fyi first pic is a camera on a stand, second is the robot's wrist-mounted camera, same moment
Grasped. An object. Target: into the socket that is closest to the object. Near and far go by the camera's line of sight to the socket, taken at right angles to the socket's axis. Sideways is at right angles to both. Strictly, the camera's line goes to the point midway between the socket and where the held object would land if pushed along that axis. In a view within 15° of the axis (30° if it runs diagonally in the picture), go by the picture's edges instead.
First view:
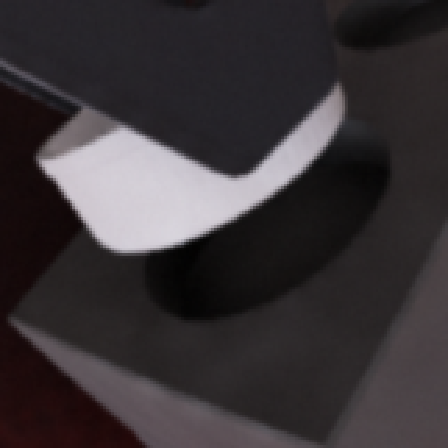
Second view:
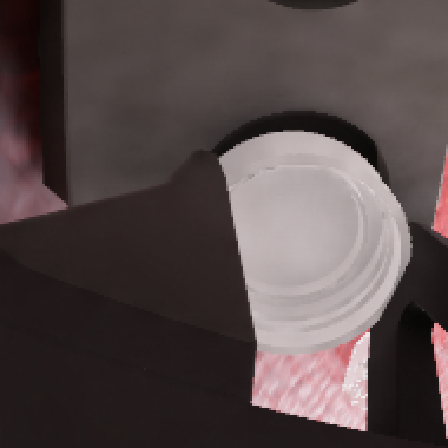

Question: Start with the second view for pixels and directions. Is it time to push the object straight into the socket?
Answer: No. Tilt the object's tail end 9 degrees farther from the camera, pivoting on its leading end. Move the object 1.6 mm right. Then slide it straight in.
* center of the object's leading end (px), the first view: (223, 171)
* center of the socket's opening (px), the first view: (259, 207)
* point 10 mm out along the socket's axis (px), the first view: (216, 145)
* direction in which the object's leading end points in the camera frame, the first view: [0.43, 0.81, 0.39]
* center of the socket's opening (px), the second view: (292, 201)
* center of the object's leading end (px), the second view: (288, 222)
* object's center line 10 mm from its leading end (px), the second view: (294, 250)
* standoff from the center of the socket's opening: 6.2 mm
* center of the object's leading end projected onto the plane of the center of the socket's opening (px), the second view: (283, 202)
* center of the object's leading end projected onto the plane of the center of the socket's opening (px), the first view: (249, 208)
